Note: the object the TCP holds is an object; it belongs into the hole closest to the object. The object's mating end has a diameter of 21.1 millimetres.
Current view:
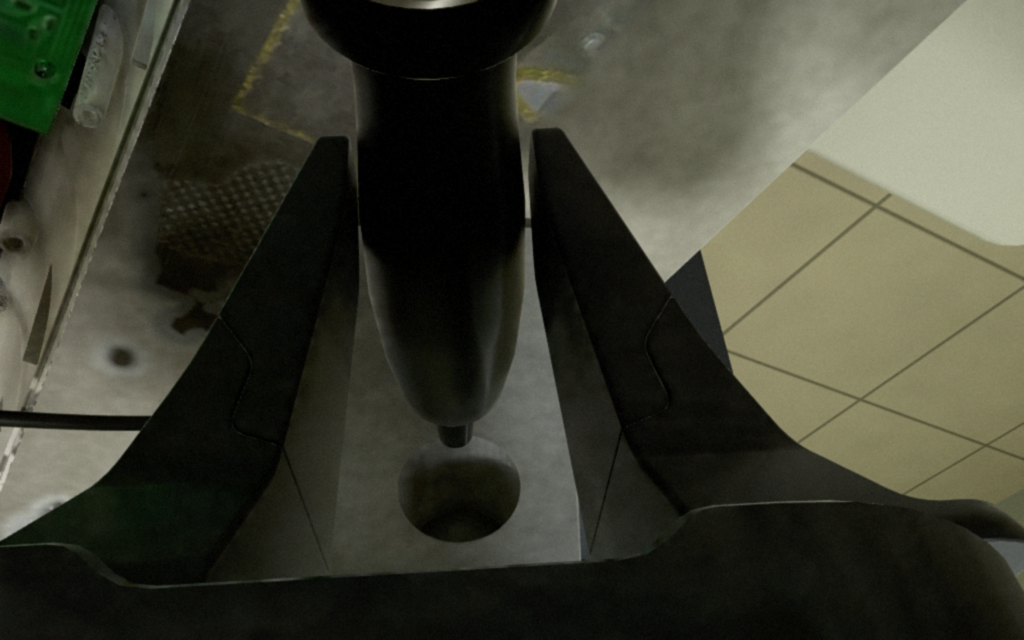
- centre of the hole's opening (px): (459, 486)
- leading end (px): (455, 431)
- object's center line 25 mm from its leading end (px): (452, 380)
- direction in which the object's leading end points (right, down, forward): [-0.03, 0.47, 0.88]
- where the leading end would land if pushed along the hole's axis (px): (457, 478)
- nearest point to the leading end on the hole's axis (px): (457, 440)

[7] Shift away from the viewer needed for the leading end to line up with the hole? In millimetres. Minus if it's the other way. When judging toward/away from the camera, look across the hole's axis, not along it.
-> -2.1

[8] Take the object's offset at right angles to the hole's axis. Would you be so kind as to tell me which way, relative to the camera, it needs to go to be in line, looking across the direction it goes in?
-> Toward the camera

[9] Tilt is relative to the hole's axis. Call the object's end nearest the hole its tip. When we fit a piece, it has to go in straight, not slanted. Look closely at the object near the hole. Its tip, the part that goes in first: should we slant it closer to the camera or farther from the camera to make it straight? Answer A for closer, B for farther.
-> A

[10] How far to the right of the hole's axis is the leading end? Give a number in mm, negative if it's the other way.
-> -0.3
